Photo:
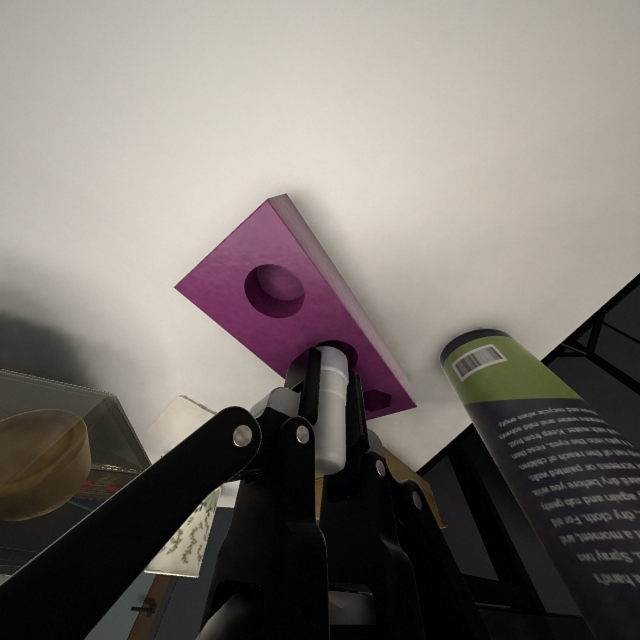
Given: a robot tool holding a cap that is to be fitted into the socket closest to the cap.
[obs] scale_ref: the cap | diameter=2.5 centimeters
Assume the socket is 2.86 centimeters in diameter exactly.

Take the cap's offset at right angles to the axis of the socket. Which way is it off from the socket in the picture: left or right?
Left
